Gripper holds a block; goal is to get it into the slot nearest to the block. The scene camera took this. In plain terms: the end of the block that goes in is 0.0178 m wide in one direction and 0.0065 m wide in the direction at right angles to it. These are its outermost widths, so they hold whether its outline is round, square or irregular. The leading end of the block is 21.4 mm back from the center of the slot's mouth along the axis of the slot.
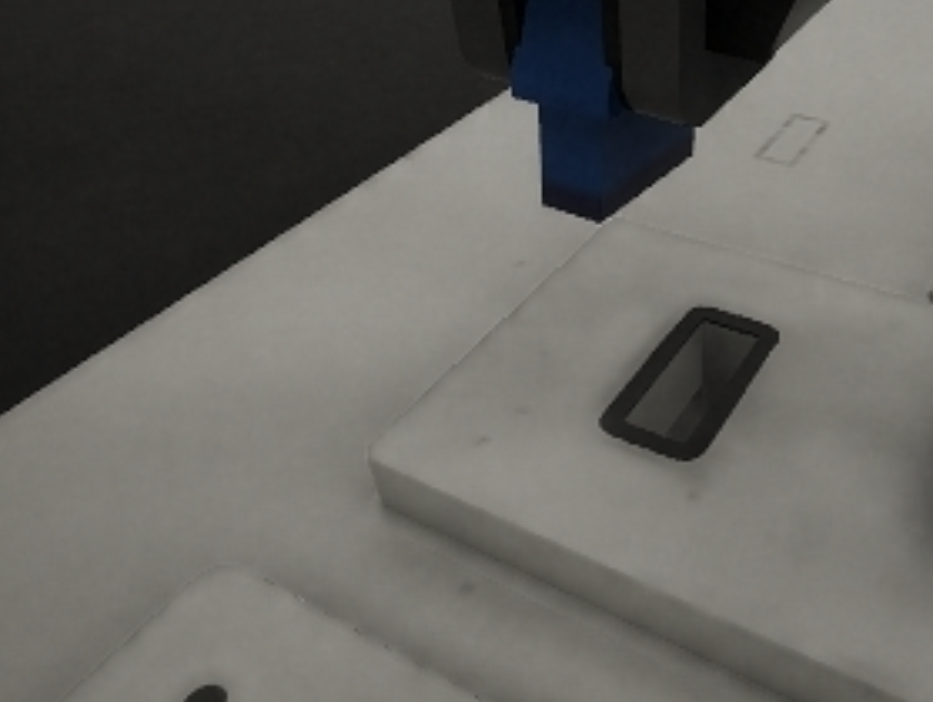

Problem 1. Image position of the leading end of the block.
(622, 178)
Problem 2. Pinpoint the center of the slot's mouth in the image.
(694, 375)
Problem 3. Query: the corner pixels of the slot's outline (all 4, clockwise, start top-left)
(702, 317), (761, 335), (684, 445), (620, 420)
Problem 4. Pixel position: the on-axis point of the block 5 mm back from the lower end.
(623, 129)
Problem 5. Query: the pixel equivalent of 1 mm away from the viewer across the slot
6.2
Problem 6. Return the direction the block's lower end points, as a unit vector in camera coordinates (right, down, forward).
[-0.04, 0.80, 0.60]
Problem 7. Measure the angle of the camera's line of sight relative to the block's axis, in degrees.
65°
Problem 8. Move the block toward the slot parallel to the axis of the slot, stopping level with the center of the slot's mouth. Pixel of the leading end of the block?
(630, 347)
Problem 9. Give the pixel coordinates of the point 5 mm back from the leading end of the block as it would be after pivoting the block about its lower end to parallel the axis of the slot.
(619, 130)
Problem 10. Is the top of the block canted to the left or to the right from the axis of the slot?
right
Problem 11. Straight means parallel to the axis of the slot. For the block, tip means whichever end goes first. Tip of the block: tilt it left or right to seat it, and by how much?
Right by 3°
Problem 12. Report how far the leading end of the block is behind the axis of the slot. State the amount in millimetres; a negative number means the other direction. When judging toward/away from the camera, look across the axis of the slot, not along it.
5.0
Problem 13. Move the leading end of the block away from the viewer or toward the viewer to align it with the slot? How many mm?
toward, 5.0 mm
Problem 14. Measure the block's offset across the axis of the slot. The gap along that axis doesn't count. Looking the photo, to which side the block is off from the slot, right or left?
Left
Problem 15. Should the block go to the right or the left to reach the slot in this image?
The right
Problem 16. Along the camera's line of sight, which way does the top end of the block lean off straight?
Away from the camera
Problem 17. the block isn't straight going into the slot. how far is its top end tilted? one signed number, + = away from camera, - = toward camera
+4°
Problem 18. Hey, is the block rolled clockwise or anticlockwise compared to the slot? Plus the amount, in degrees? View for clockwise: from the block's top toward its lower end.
clockwise, 1°
